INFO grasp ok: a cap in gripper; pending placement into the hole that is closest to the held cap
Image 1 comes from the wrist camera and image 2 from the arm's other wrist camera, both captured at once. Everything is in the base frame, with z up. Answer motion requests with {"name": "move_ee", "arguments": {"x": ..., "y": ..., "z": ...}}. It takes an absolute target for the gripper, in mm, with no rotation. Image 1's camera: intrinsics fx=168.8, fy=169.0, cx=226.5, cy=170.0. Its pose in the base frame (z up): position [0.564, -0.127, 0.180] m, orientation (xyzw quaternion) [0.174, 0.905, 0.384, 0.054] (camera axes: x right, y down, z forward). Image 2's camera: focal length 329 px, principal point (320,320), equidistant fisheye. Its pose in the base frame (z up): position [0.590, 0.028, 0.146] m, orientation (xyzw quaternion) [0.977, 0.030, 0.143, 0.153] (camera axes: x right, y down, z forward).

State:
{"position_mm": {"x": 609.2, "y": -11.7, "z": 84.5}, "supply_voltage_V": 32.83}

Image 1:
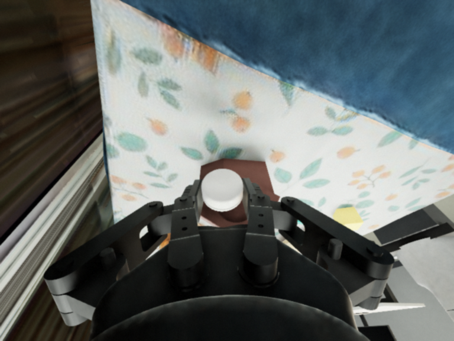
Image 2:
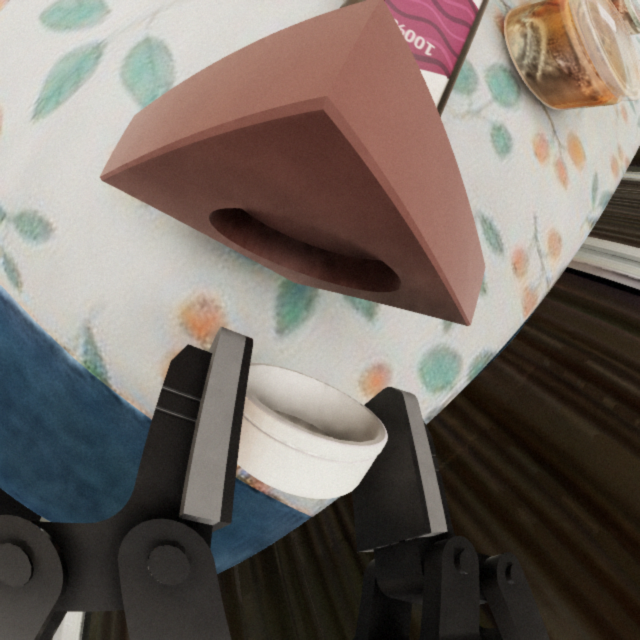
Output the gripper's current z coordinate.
84.5 mm
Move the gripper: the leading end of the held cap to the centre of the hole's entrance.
{"name": "move_ee", "arguments": {"x": 606.1, "y": 18.8, "z": 76.7}}
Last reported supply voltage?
32.83 V
